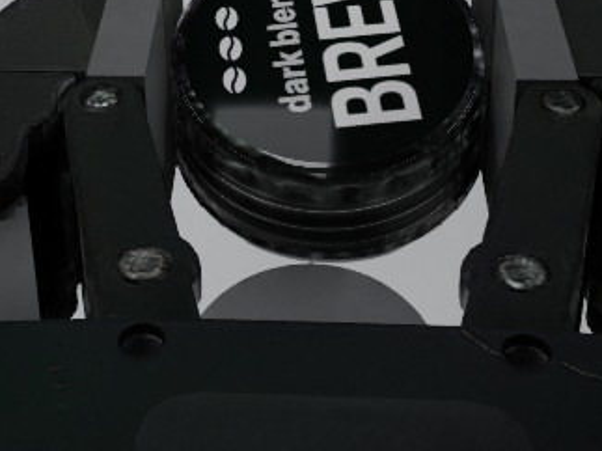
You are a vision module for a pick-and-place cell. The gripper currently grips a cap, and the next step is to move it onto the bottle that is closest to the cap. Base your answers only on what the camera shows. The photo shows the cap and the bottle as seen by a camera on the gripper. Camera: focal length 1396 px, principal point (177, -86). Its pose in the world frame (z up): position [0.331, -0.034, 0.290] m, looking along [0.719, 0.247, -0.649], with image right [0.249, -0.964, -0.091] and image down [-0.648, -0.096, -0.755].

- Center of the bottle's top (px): (310, 376)
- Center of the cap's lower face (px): (327, 137)
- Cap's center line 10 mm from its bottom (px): (326, 86)
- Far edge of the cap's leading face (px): (321, 24)
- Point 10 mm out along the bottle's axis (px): (308, 331)
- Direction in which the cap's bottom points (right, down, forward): [0.08, 0.72, 0.69]
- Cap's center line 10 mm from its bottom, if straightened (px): (325, 83)
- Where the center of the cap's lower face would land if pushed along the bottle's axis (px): (330, 246)
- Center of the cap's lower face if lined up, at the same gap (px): (304, 269)
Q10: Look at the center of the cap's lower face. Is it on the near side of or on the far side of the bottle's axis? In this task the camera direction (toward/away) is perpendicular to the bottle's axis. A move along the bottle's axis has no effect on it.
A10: Far side
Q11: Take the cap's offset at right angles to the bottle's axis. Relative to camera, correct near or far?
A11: Near
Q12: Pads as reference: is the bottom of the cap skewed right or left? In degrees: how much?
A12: 0°
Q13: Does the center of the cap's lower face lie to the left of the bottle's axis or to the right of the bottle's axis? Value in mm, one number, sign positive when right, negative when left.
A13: 3.4
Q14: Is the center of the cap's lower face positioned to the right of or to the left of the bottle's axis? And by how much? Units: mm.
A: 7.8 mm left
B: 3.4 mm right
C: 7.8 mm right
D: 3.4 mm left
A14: B
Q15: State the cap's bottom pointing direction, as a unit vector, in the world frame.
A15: [0.05, 0.02, -1.00]
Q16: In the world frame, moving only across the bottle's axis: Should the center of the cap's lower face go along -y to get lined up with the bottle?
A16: Yes
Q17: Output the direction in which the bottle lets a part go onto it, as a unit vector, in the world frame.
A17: [0.00, 0.00, -1.00]
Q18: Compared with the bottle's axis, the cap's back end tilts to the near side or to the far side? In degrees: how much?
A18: 3° to the near side
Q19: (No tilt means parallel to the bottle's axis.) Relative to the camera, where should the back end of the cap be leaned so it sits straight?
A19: Away from the camera
